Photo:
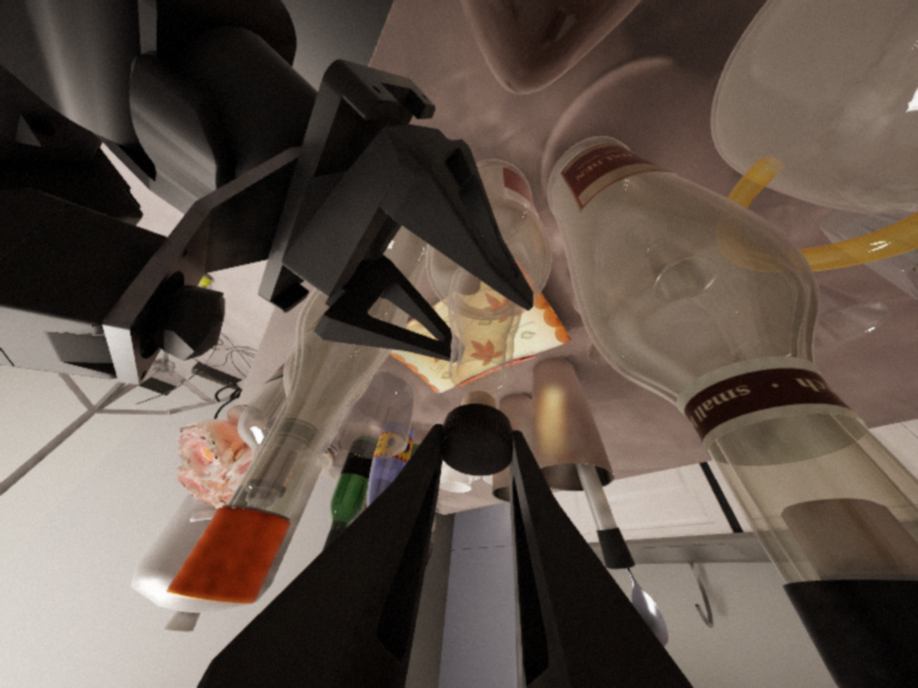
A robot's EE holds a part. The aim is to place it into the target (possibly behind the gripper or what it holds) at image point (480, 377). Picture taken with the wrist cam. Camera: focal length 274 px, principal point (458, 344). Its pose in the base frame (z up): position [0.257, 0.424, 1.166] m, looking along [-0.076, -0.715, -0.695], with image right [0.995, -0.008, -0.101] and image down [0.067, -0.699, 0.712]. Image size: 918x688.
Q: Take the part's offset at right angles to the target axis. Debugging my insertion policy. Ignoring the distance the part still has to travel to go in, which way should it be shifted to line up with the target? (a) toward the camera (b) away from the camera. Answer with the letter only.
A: a
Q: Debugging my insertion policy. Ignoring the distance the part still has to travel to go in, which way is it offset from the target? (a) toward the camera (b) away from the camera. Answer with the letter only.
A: b
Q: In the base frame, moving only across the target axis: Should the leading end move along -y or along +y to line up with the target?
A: +y
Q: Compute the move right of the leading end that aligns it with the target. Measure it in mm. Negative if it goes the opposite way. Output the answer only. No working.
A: +0.1
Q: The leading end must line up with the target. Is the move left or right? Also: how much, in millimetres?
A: Right, 0.1 mm
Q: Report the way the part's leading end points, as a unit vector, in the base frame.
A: [0.01, -0.24, -0.97]
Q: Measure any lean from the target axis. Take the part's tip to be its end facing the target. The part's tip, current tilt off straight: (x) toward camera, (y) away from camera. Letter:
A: y
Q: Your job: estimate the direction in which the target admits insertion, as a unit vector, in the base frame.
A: [0.00, 0.00, -1.00]
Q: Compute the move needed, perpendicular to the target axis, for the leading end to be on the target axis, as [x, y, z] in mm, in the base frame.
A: [0.0, 6.9, 0.0]
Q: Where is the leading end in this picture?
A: (479, 402)
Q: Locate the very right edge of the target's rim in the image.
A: (506, 378)
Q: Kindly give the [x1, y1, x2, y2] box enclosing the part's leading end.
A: [462, 389, 495, 414]
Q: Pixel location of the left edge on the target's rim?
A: (455, 375)
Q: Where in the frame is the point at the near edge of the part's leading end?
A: (479, 389)
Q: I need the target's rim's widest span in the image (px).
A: 50 px
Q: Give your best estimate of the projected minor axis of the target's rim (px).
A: 31 px
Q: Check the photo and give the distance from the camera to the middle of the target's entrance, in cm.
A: 12.7 cm
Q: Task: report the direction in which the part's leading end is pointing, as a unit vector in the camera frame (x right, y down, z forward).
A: [0.11, -0.52, 0.85]
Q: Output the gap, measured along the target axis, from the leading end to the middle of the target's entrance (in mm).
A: 9.2 mm
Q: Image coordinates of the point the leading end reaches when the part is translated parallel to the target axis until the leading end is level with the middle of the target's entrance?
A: (479, 385)
